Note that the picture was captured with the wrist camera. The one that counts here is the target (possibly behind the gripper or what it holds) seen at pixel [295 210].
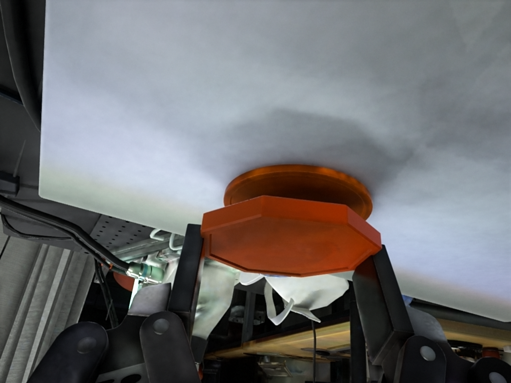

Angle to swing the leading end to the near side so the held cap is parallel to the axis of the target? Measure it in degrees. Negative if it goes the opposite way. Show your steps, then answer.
Leading end at (286, 235)
10 mm back along its center line: (285, 260)
If it were straight, that would be at (284, 260)
The difference has a component of 0.0 px to the near side
At about 0.84 px/mm, that's 0.0 / 0.84 = 0.0 mm
Its rear end leans asin(0.0 / 10) = 0° that way
Answer: 0

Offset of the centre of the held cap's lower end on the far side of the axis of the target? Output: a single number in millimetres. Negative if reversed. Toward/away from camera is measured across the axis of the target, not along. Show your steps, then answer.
Leading end at (286, 235), target at (295, 210)
Gap along the axis ≈ 19.3 mm
Pushed straight on, it lands at (288, 191)
Its miss has a component of 17.8 px to the near side
Scale that way ≈ 1.05 px/mm
Offset = 17.8 / 1.05 = 17.0 mm
Answer: -17.0

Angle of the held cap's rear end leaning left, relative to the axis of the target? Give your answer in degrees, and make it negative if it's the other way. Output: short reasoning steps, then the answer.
Leading end at (286, 235)
10 mm back along its center line: (285, 260)
If it were straight, that would be at (284, 260)
The difference has a component of 0.5 px right
At about 2.67 px/mm, that's 0.5 / 2.67 = 0.2 mm
Its rear end leans asin(0.2 / 10) = 1° that way, so its leading end points left
Answer: -1

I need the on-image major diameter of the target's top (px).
149 px

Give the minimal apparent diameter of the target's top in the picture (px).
66 px

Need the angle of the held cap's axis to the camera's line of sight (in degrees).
68°

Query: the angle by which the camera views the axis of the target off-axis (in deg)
64°
